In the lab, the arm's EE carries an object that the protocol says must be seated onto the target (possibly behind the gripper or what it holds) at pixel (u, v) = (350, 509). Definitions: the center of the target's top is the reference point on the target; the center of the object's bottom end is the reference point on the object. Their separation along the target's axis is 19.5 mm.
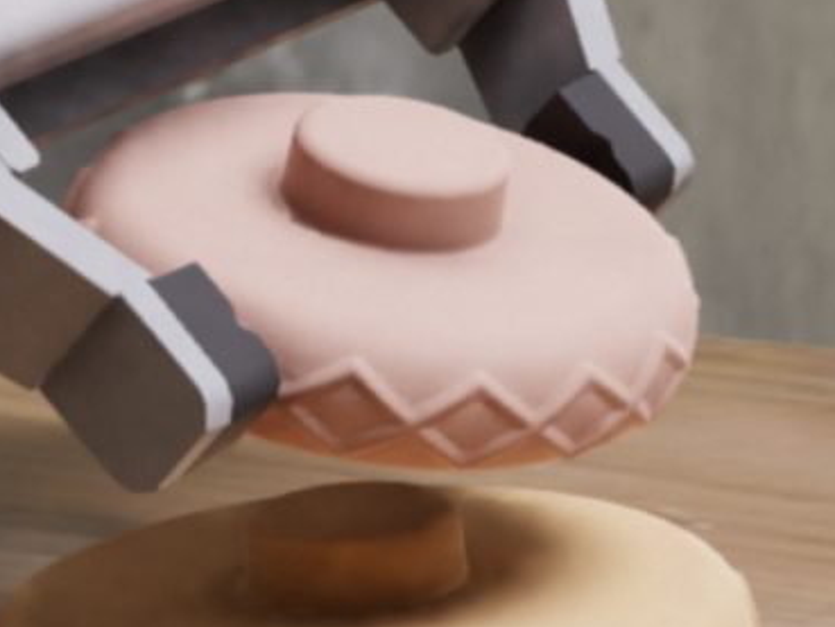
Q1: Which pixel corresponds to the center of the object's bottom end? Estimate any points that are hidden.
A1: [366, 337]
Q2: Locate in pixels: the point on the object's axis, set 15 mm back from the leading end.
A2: [388, 224]
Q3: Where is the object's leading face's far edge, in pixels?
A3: [369, 213]
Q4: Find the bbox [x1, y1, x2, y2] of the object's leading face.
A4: [75, 205, 656, 480]
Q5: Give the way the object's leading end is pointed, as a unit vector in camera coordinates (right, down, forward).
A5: [-0.17, 0.88, 0.44]
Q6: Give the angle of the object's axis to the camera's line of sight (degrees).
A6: 64°
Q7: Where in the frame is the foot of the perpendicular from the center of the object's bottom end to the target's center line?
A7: [338, 351]
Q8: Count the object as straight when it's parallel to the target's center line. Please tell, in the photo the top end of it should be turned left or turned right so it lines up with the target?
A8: left
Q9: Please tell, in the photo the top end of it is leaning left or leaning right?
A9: right
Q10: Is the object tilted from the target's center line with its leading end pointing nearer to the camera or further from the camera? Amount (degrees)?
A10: further, 12°
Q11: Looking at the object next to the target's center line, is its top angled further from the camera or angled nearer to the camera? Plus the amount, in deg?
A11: nearer, 12°
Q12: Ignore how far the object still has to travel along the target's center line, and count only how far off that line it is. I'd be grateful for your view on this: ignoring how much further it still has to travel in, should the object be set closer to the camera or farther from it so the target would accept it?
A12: closer
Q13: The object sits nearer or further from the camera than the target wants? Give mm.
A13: Further, 5.4 mm.
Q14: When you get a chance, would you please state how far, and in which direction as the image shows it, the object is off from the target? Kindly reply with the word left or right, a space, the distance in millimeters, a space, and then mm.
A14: right 3.5 mm
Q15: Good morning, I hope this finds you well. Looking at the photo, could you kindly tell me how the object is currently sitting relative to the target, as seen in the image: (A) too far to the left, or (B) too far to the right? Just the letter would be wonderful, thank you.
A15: B
